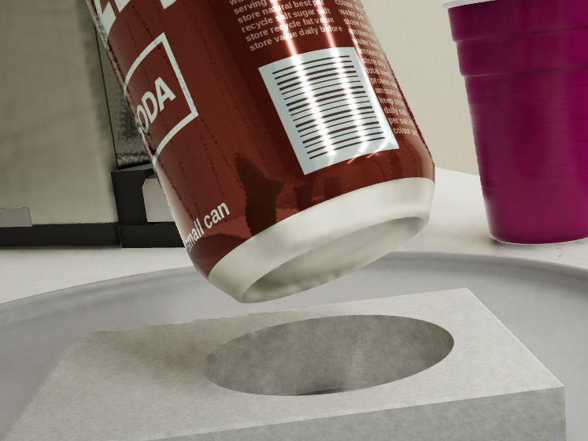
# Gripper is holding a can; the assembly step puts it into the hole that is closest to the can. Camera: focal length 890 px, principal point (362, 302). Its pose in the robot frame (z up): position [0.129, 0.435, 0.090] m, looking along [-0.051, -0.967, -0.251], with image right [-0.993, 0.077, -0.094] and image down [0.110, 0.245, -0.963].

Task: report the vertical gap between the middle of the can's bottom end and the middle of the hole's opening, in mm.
21.8 mm
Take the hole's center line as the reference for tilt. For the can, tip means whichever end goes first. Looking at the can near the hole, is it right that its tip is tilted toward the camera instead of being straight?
Yes
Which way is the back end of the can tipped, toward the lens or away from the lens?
Away from the lens
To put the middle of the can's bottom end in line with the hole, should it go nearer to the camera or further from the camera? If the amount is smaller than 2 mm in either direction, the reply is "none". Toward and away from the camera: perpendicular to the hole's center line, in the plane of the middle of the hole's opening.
Further
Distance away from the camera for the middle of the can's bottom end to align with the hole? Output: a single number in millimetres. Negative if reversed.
+7.3
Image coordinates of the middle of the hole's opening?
(328, 350)
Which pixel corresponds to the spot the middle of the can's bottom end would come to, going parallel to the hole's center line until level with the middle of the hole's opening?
(344, 358)
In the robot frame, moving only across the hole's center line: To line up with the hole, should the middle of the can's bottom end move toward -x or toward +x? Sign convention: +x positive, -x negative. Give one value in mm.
+3.4
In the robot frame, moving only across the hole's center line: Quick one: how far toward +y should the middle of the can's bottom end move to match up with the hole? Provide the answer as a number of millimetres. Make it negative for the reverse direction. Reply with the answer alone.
-7.3
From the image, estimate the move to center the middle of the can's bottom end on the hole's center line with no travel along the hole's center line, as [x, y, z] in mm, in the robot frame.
[3.4, -7.3, 0.0]
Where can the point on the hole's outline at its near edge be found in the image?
(331, 393)
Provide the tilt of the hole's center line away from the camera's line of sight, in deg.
73 degrees
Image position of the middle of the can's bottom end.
(334, 261)
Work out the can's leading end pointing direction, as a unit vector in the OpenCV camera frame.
[0.39, 0.91, -0.13]
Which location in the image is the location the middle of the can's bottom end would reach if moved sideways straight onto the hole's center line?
(317, 256)
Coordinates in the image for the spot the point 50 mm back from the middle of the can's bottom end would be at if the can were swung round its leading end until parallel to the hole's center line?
(309, 16)
